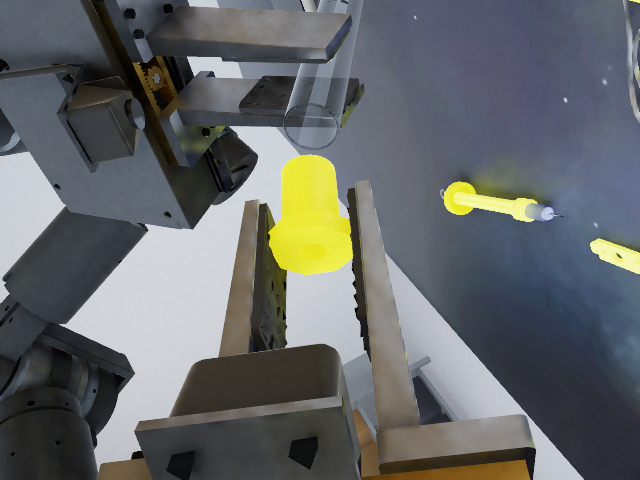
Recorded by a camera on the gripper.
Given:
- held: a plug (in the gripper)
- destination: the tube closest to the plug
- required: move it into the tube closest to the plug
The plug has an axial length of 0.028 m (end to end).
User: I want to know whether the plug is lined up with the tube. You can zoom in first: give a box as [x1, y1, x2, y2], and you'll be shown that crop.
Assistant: [180, 30, 430, 280]
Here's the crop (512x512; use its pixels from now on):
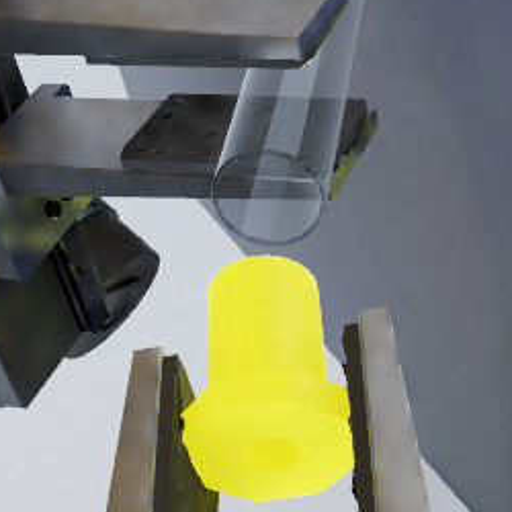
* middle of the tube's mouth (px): (268, 200)
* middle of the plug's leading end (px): (262, 291)
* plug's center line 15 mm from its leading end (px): (267, 373)
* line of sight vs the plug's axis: 49°
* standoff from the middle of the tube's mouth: 27 mm
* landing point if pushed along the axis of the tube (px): (287, 184)
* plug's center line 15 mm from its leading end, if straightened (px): (246, 360)
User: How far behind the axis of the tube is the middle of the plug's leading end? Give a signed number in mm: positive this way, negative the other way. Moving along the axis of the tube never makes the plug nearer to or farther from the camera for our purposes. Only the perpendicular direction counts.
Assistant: -4
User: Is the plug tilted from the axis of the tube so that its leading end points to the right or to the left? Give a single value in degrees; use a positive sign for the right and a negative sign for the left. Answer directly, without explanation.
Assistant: -13
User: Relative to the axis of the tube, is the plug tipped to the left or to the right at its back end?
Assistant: right
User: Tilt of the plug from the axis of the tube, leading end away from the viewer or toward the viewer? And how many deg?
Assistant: toward, 7°
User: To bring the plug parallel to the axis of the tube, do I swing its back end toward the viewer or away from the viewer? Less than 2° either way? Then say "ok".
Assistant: toward
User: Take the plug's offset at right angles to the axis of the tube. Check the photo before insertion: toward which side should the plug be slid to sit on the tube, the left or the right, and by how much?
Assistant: The left, 2 mm
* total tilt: 15°
